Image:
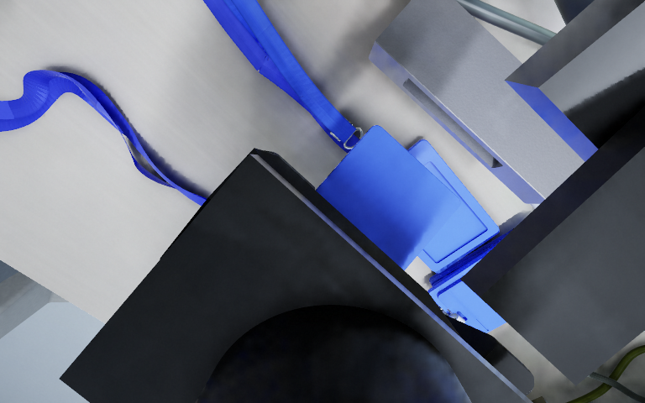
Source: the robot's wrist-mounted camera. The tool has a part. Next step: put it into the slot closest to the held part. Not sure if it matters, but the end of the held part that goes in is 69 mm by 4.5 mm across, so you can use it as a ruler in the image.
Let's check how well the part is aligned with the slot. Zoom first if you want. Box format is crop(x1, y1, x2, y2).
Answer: crop(340, 0, 600, 260)
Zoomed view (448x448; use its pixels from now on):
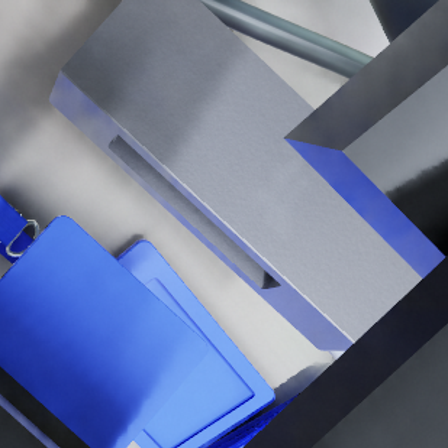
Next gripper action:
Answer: It's lined up and straight, so guide it straight in.
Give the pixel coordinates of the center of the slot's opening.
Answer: (192, 214)
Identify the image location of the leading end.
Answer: (136, 280)
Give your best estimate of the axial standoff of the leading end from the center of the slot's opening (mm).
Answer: 30
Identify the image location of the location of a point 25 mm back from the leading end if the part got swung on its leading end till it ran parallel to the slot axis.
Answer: (87, 335)
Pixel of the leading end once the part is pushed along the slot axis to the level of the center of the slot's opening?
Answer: (195, 213)
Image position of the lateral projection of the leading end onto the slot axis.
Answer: (134, 280)
